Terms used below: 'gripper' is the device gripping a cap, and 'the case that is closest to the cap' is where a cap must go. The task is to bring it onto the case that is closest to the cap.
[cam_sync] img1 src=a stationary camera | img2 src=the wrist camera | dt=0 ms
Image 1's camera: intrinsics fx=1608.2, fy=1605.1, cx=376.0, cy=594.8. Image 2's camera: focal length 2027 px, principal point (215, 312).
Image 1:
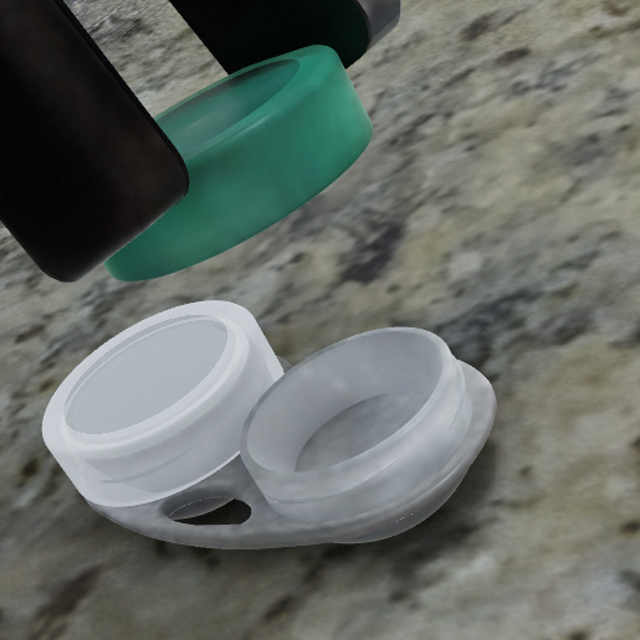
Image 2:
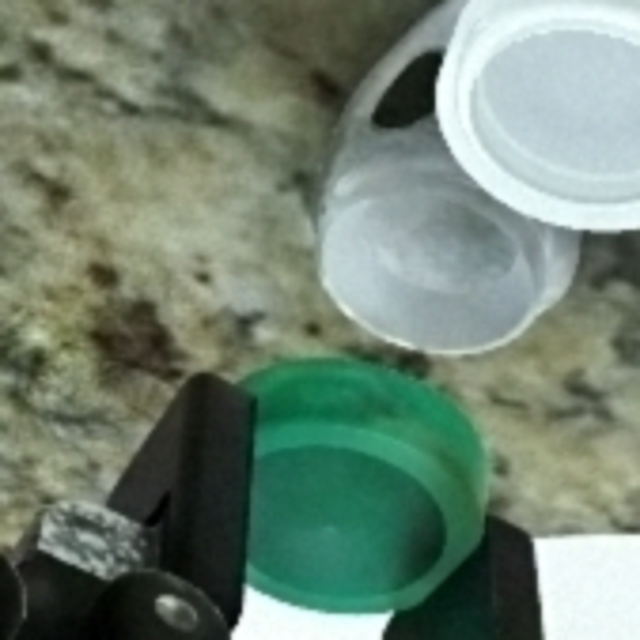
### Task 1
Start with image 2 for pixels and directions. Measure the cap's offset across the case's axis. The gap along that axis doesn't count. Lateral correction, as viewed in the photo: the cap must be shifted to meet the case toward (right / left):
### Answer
Right
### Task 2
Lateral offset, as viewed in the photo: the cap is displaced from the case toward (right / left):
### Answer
Left
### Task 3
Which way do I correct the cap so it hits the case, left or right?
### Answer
right
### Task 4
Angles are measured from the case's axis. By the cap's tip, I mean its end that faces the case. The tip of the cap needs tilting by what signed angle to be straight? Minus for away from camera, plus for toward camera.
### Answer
+5°
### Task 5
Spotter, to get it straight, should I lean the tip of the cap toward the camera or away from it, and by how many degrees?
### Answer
Toward the camera, 5°
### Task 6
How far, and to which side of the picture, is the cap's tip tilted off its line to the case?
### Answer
7° to the left
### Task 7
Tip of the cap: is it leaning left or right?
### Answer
Left.
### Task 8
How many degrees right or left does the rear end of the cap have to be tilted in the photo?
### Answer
7° left.
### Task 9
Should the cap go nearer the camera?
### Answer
Yes
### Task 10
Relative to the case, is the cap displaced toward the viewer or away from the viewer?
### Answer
Away from the viewer
